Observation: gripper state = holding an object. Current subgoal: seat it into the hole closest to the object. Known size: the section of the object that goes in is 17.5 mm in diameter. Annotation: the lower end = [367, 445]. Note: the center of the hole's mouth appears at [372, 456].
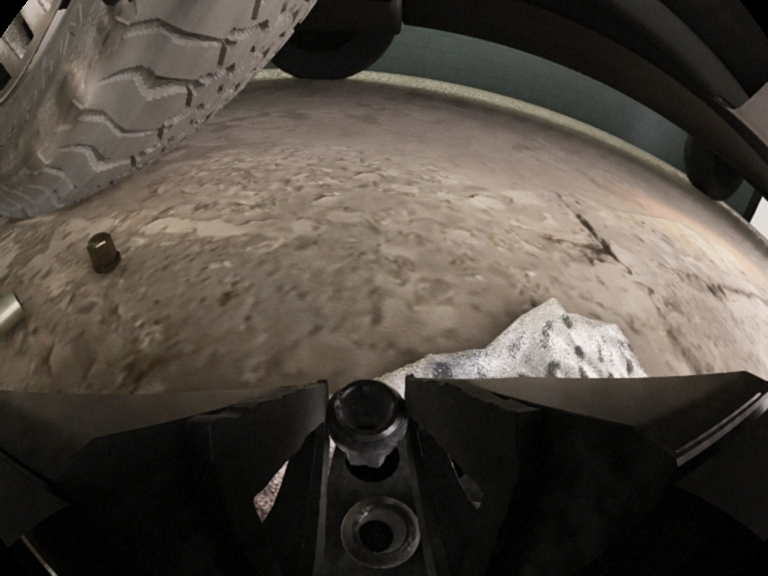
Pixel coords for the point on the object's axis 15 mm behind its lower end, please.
[367, 427]
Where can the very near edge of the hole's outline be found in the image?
[365, 481]
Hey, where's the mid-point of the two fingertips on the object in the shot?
[366, 400]
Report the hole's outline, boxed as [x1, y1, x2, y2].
[344, 432, 399, 482]
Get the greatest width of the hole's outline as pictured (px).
56 px
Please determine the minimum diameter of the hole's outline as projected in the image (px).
49 px
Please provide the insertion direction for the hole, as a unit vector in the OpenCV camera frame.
[-0.12, 0.75, 0.65]
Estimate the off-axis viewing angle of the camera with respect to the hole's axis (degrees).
19 degrees
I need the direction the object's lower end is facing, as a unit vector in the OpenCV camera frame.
[-0.04, 0.75, 0.66]
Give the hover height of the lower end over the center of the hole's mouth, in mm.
6 mm
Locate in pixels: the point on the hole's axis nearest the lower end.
[373, 451]
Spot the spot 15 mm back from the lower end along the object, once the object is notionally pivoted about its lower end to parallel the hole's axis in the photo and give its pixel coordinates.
[371, 426]
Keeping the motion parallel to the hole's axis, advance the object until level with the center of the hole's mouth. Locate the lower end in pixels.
[366, 450]
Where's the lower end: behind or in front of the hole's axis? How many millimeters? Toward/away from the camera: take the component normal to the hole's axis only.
behind, 2 mm
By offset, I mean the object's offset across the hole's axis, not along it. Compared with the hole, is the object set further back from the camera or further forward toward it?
Further back
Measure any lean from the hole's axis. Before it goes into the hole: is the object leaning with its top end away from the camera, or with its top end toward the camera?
toward
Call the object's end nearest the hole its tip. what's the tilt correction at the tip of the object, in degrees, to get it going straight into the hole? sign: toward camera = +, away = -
+2°
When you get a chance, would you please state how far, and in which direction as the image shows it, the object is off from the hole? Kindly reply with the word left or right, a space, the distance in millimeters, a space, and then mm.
left 2 mm
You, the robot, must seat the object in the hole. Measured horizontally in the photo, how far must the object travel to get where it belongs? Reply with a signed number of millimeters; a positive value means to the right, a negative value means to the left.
+2 mm
